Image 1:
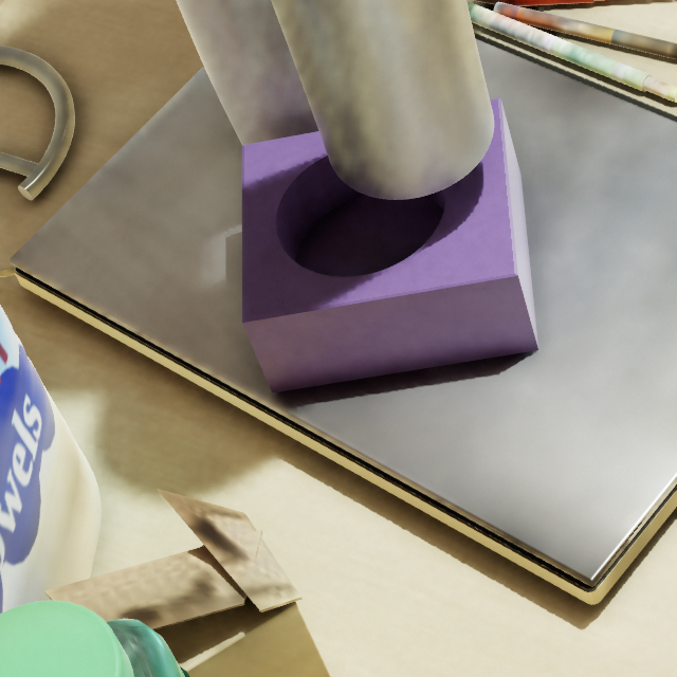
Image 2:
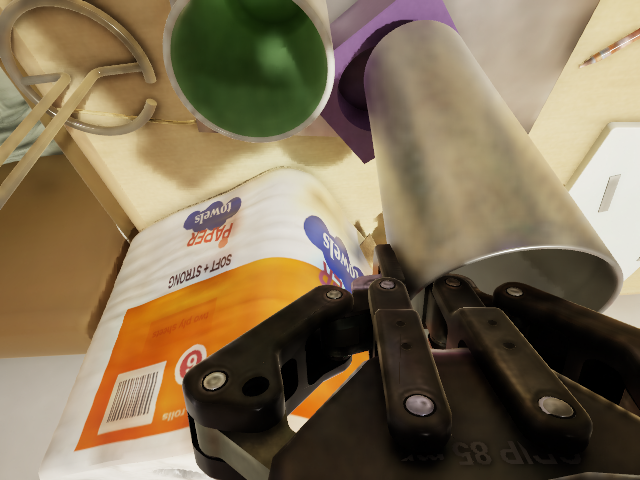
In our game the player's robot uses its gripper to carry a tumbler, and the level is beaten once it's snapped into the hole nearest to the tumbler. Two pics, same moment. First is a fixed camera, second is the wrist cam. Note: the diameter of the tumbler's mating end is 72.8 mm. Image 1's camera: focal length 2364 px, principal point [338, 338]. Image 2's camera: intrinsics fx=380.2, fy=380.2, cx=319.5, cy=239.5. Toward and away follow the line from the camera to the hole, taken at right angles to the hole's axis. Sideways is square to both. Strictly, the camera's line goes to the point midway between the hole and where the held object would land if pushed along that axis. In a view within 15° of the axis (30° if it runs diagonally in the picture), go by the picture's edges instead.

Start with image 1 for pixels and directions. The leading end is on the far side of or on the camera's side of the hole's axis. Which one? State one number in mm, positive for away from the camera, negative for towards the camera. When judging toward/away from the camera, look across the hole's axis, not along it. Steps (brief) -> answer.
Image 1: leading end at [411, 138], hole at [360, 208]
Image 2: leading end at [414, 74], hole at [383, 91]
Let g be the gap along the axis, d the offset away from image 1's camera, and s the offset to the right in image 1
s ≈ 30.3 mm
In image 1 it looks 21.2 mm out along the axis: 0.68 g + 0.73 d - 0.02 s = 21.2
In image 2 it looks -5.2 mm out along the axis: 0.5 g - 0.75 d - 0.43 s = -5.2
Solving: g = 25.2 mm, d = 6.4 mm
Answer: +6.4

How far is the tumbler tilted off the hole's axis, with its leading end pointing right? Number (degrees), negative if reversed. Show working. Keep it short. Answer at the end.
Leading end at [411, 138]
50 mm back along its center line: [387, 55]
If it were straight, that would be at [386, 56]
The difference has a component of 0.8 px right
At about 2.45 px/mm, that's 0.8 / 2.45 = 0.3 mm
Its back end leans asin(0.3 / 50) = 0° that way
Answer: 0

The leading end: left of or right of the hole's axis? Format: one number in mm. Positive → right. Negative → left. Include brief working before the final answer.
Leading end at [411, 138], hole at [360, 208]
Gap along the axis ≈ 25.0 mm
Pushed straight in, it lands at [423, 177]
Its miss has a component of 70.1 px right
Scale that way ≈ 2.31 px/mm
Offset = 70.1 / 2.31 = 30.3 mm
Answer: +30.3
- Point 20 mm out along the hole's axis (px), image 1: [349, 178]
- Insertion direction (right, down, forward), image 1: [0.23, 0.61, 0.76]
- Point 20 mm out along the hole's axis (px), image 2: [387, 105]
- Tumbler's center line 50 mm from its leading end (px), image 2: [428, 112]
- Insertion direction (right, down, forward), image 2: [-0.02, -0.76, 0.64]
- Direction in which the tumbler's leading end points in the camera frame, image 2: [-0.02, -0.76, 0.65]
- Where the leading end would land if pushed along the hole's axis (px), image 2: [408, 57]

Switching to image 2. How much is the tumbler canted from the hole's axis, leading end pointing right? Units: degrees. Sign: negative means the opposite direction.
0
